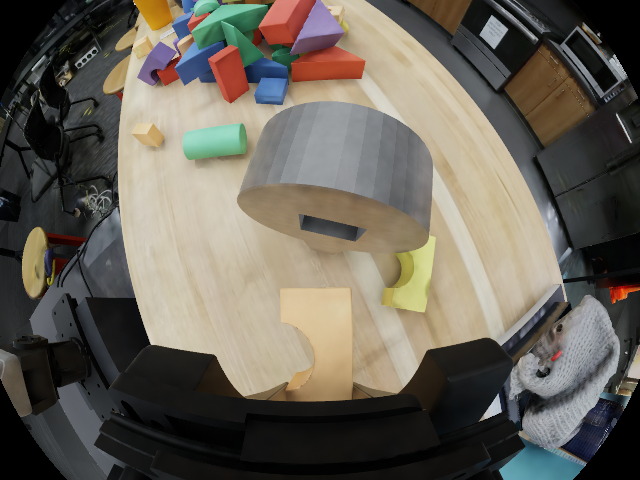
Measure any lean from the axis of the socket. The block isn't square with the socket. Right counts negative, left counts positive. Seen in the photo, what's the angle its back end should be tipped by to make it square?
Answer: 13°
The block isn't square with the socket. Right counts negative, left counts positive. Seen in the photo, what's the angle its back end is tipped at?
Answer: -13°
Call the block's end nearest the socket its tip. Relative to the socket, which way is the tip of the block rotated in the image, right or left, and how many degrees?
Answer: Left, 13 degrees
